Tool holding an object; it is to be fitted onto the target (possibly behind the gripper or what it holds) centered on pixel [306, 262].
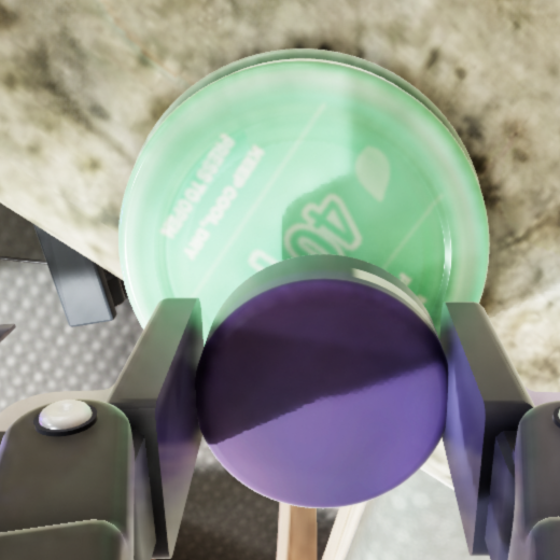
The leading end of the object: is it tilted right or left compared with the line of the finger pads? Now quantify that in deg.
0 degrees
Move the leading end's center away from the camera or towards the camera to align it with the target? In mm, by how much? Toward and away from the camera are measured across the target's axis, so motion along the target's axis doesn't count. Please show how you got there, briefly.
Leading end at [323, 366], target at [306, 262]
Gap along the axis ≈ 19.0 mm
Pushed straight on, it lands at [322, 325]
Its miss has a component of 62.3 px away from the camera
Scale that way ≈ 4.96 px/mm
Offset = 62.3 / 4.96 = 12.6 mm
Answer: towards, 12.6 mm
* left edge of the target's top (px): [117, 259]
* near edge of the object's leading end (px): [325, 252]
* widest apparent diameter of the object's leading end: 234 px
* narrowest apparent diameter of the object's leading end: 211 px
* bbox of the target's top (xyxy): [116, 60, 489, 422]
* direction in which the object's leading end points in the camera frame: [-0.04, -0.43, 0.90]
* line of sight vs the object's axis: 26 degrees
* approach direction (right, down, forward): [-0.04, -0.43, 0.90]
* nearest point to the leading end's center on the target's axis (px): [304, 296]
